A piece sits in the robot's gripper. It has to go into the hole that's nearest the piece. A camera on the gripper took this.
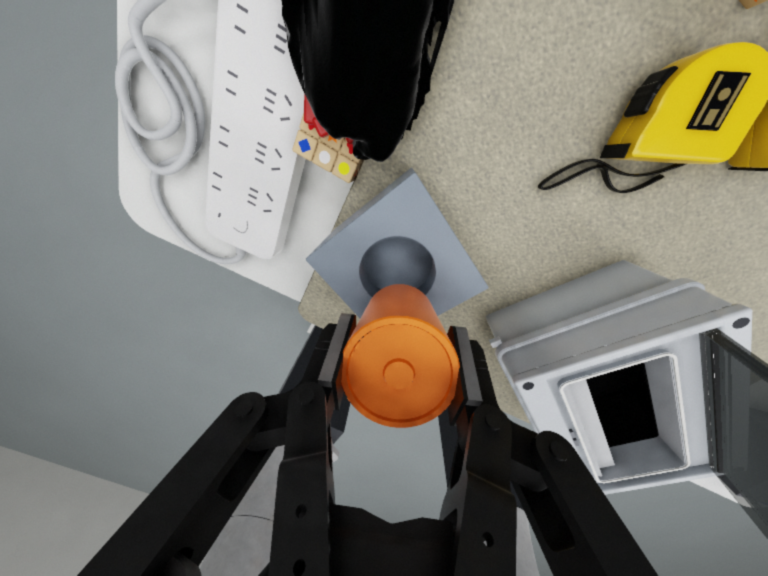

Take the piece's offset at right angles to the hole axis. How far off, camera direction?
30.1 mm too far from the camera.
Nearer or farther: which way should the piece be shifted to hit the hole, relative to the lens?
Nearer
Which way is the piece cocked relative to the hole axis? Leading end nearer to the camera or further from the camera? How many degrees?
Further, 18°
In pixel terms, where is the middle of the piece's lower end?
(399, 317)
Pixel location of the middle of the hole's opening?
(396, 273)
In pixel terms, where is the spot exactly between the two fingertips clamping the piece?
(400, 339)
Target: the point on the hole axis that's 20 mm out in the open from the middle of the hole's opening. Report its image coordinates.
(396, 287)
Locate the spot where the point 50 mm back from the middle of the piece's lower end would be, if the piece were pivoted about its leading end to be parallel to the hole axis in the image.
(397, 369)
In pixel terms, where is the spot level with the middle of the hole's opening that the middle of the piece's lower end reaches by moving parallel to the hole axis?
(399, 310)
